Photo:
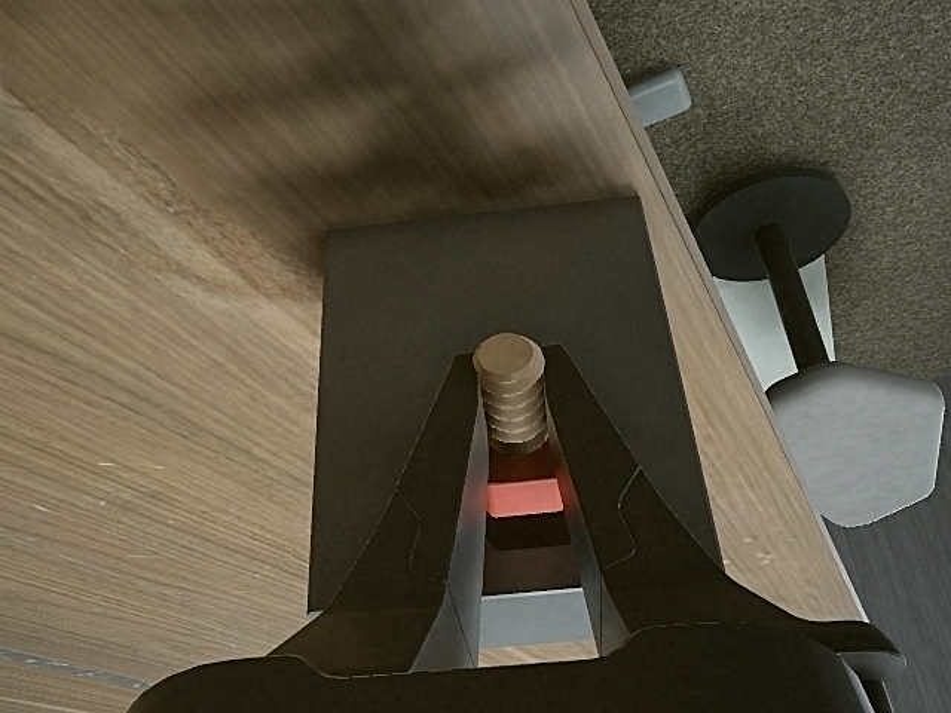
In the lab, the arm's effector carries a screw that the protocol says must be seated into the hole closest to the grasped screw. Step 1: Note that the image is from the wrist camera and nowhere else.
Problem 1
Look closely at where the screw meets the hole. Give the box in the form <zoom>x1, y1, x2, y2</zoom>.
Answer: <zoom>360, 320, 650, 610</zoom>
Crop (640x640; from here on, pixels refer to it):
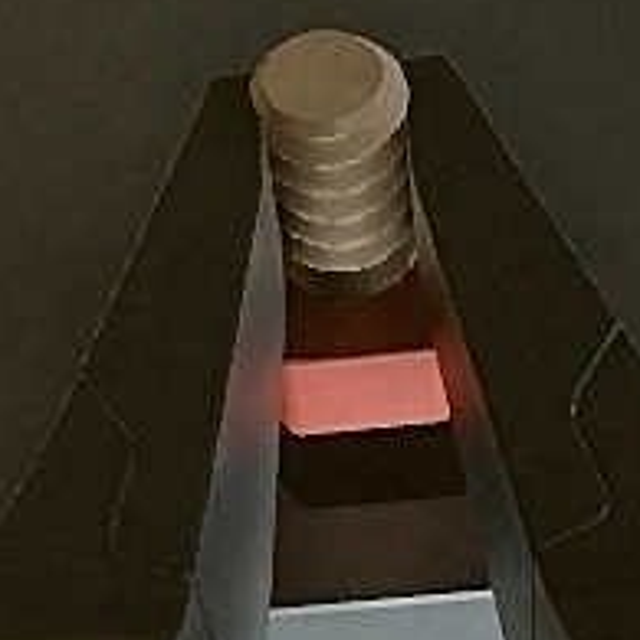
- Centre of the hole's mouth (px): (372, 363)
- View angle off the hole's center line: 24.6 degrees
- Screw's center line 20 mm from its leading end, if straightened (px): (348, 215)
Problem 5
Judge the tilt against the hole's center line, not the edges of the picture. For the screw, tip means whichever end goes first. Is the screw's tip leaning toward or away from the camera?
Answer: It's leaning toward the camera.
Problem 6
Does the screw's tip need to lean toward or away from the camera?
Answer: It needs to lean away from the camera.
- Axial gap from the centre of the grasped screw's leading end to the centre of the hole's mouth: 5 mm
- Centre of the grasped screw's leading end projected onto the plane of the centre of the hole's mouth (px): (362, 340)
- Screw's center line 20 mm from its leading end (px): (342, 188)
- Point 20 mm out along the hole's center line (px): (361, 265)
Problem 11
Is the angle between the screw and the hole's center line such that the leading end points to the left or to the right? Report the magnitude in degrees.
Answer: 0.7 degrees right
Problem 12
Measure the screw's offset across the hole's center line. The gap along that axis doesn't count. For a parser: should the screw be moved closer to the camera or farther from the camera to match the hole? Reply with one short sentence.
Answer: It should be moved closer to the camera.
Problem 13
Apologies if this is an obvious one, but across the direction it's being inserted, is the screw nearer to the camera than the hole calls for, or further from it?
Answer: further
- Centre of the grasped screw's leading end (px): (360, 319)
